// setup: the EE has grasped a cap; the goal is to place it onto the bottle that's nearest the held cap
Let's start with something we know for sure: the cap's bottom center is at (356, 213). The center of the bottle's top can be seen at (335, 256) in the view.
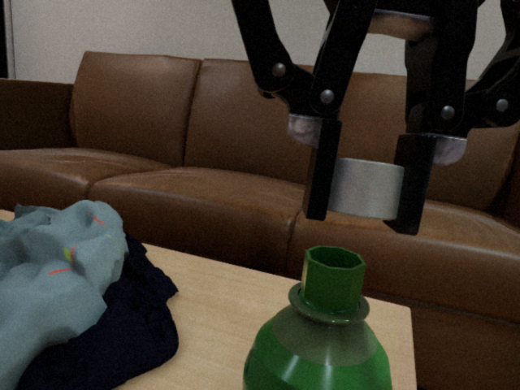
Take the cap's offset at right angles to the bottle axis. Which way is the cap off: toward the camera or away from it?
Away from the camera, 3.2 mm.

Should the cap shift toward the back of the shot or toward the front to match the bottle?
Toward the front

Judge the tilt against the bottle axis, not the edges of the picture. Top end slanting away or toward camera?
away
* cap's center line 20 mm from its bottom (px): (364, 163)
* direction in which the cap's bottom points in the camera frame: [-0.14, 0.99, 0.07]
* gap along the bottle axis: 18.7 mm
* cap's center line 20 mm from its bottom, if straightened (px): (364, 164)
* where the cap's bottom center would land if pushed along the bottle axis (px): (349, 256)
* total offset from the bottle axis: 6.6 mm
